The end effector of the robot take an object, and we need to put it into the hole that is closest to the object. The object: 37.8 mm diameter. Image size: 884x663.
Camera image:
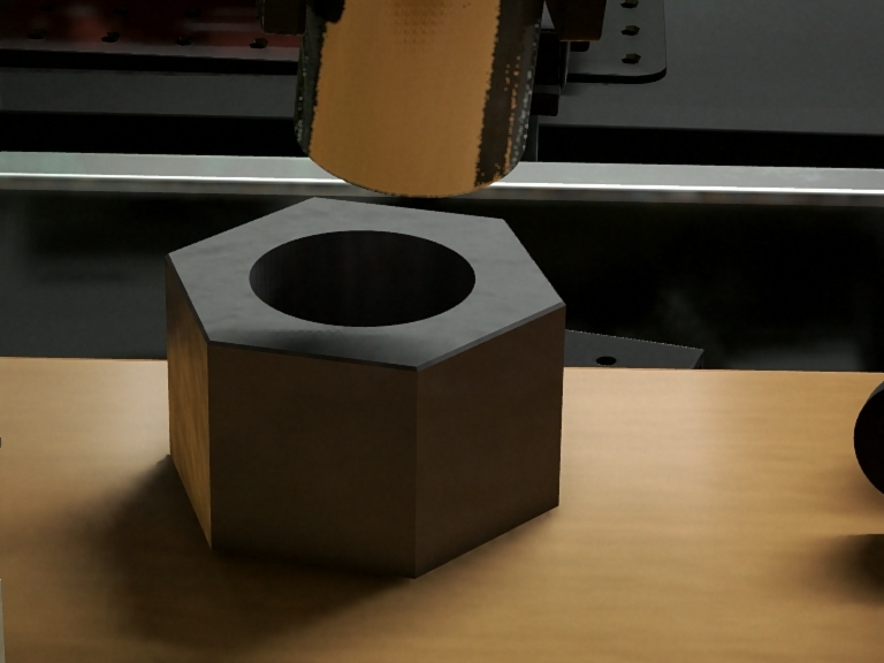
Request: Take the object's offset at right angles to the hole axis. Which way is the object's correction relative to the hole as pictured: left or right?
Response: Left

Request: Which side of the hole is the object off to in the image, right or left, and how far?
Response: Right, 8 mm

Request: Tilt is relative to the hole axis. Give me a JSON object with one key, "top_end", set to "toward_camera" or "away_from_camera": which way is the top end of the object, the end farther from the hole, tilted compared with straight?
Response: {"top_end": "toward_camera"}

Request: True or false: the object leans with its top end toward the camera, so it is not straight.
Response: True

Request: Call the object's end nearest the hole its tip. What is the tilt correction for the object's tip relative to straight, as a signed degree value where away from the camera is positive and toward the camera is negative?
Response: -9°

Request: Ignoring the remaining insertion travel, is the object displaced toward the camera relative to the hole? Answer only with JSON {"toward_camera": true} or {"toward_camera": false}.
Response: {"toward_camera": true}

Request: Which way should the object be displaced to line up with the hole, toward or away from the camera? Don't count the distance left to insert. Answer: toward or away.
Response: away

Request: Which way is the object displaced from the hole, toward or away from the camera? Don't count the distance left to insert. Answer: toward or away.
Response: toward

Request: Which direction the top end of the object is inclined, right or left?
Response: It is inclined to the right.

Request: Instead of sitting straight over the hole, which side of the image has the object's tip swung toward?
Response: Left
